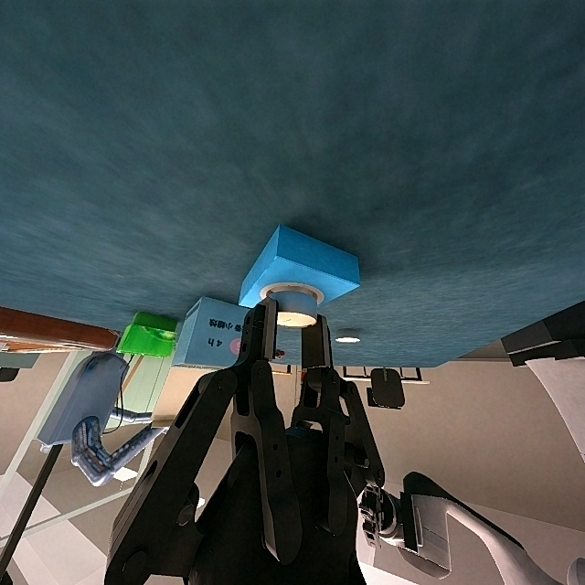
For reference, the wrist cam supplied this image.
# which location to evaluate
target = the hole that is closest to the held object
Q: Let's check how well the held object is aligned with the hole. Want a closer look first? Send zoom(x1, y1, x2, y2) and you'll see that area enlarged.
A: zoom(240, 230, 350, 340)
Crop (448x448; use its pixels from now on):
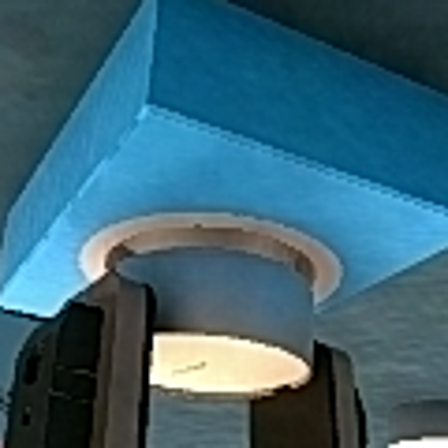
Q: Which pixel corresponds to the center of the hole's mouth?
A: [210, 274]
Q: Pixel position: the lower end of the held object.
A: [209, 290]
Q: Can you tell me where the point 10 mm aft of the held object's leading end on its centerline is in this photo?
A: [205, 342]
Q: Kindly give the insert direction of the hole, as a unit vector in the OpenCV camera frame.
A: [0.06, -0.90, 0.42]
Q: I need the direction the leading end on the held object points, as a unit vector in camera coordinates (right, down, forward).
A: [0.06, -0.90, 0.42]
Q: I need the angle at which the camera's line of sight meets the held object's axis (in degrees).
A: 68
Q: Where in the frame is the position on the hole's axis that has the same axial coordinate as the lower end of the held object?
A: [209, 294]
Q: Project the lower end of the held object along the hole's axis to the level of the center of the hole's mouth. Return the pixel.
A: [210, 270]
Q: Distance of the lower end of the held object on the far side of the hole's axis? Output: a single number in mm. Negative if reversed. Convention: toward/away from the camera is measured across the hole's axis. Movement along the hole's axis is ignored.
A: -2
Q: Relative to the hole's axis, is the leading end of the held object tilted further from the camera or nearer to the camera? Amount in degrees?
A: 0°
